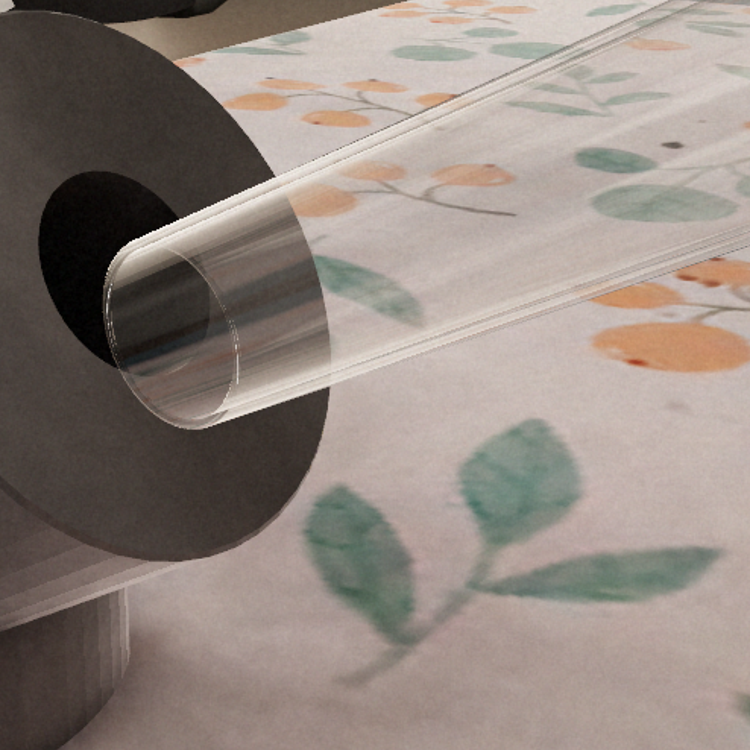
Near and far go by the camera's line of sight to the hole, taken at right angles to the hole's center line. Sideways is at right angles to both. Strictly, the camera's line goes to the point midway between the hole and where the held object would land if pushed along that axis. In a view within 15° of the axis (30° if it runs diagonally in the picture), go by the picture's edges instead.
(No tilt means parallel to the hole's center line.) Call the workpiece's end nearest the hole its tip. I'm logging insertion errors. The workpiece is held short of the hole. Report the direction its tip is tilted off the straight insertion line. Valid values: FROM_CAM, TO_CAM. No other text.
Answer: TO_CAM
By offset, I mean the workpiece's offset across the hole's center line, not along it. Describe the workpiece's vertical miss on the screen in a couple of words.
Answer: Too far down
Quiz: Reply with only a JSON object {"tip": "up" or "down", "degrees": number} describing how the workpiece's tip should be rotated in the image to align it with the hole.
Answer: {"tip": "down", "degrees": 5}
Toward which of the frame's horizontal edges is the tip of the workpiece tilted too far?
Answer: Toward the top edge
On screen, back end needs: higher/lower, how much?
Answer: Higher, 5°
